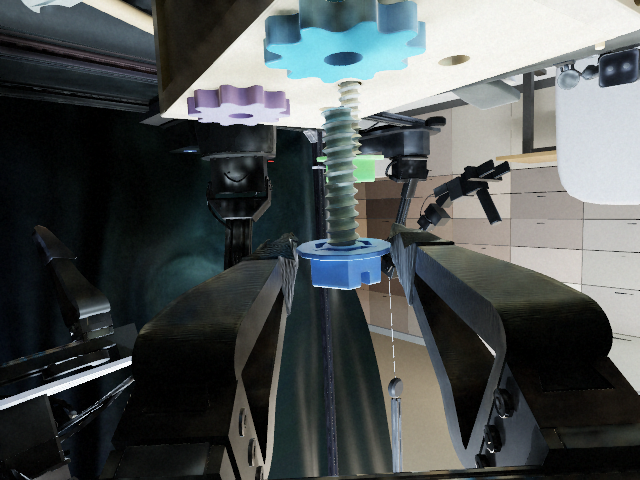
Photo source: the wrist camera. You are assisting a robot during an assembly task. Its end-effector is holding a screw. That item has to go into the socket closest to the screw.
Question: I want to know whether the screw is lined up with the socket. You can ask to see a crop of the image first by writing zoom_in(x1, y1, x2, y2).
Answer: zoom_in(190, 0, 460, 270)
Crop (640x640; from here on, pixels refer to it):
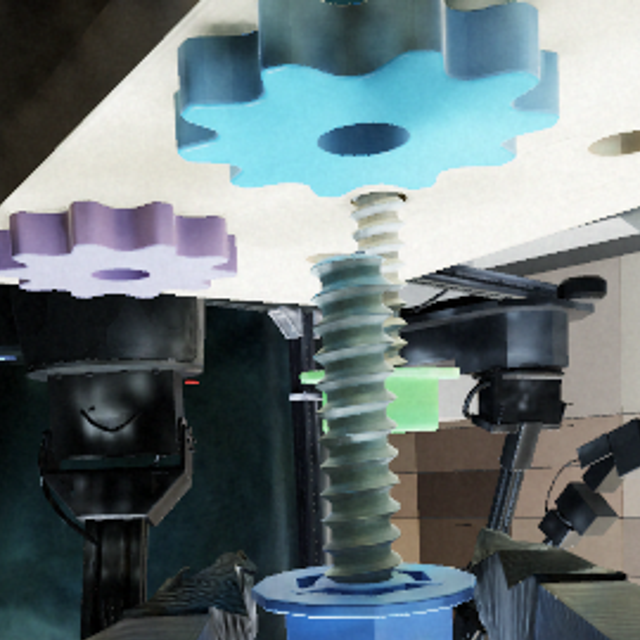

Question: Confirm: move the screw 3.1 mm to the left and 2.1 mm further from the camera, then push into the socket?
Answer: Not yet. That move goes the wrong way. Swing the screw's tail end 3.5° nearer to the camera, pivoting on its leading end. Move the screw 3.1 mm to the right and 2.1 mm further from the camera. Then guide it straight in.

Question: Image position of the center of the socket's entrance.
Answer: (363,140)

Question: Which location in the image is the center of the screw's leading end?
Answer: (346,259)

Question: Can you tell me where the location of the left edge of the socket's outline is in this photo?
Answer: (316,144)

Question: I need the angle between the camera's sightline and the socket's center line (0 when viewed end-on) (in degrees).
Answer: 71.1

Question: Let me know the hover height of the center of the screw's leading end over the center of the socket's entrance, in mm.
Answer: 16.7

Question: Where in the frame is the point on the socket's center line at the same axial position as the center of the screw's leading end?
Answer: (368,261)

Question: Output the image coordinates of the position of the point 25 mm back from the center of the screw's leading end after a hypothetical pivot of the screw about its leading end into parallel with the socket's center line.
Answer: (354,435)
